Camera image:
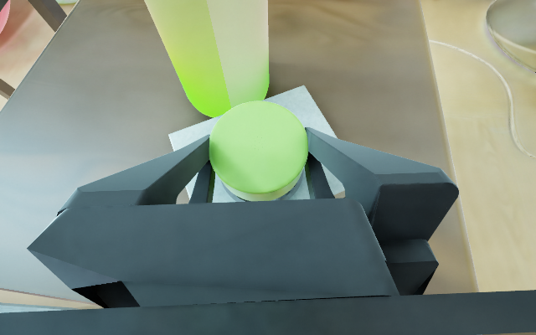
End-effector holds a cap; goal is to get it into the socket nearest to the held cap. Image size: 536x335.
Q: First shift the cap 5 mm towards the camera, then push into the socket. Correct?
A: Not yet. That move goes the wrong way. Swing the cap's top 5° away from the camera, pivoting on its bottom. Move the cap 5 mm away from the camera. Then slide it straight in.
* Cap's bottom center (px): (260, 159)
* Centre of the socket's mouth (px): (261, 167)
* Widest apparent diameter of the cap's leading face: 86 px
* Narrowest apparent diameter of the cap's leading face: 81 px
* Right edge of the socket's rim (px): (299, 164)
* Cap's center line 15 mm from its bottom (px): (258, 149)
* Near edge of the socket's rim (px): (264, 204)
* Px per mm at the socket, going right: 1.5
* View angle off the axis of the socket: 23°
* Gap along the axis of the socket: 22 mm
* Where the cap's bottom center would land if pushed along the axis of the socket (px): (261, 174)
